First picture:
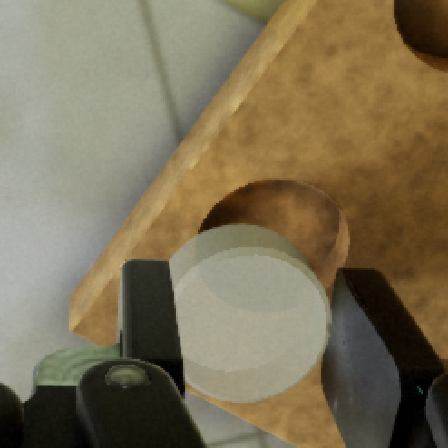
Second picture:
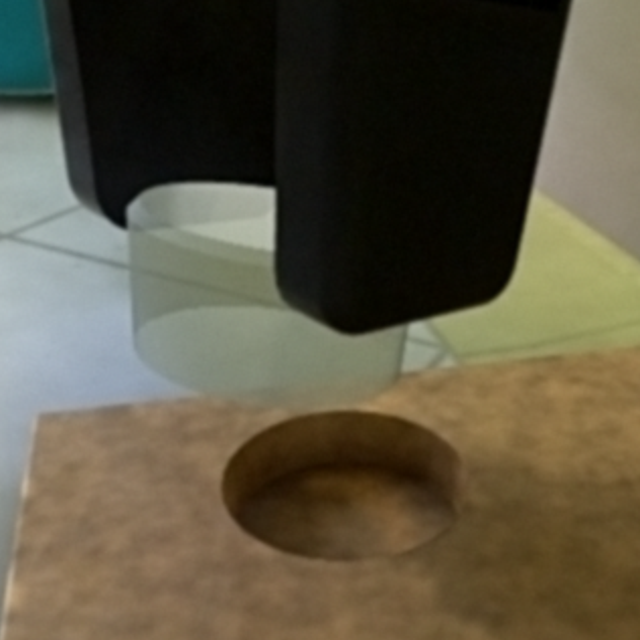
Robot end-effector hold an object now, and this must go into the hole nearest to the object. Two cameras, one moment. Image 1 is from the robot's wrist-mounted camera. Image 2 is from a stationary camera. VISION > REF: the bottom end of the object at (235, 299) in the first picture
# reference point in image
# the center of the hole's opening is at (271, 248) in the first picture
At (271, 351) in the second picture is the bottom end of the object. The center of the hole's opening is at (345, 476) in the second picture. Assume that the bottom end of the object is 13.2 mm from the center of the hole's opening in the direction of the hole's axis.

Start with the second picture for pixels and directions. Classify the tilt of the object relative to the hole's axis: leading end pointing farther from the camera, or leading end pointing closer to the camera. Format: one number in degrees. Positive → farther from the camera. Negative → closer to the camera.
-7
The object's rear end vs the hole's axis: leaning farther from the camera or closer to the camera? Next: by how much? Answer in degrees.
7° farther
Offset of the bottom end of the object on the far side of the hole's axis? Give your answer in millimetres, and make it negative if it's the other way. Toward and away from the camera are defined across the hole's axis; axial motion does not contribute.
+4.6
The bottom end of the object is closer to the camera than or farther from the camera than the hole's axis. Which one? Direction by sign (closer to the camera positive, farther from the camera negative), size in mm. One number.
-4.6
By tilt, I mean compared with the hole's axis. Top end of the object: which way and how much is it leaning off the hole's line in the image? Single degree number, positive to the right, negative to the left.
9°
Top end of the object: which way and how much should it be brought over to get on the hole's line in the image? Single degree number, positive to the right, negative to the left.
-9°
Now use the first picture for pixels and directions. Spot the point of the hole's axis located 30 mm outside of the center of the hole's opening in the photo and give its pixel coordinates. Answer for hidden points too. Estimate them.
(302, 343)
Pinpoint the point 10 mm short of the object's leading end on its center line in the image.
(244, 321)
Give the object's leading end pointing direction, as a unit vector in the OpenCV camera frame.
[0.00, -0.33, 0.94]
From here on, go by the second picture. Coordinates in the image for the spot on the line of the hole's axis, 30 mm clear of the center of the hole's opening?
(337, 189)
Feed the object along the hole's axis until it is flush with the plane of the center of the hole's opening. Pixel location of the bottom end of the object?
(282, 456)
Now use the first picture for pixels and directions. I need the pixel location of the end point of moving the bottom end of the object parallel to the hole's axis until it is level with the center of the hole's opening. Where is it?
(226, 260)
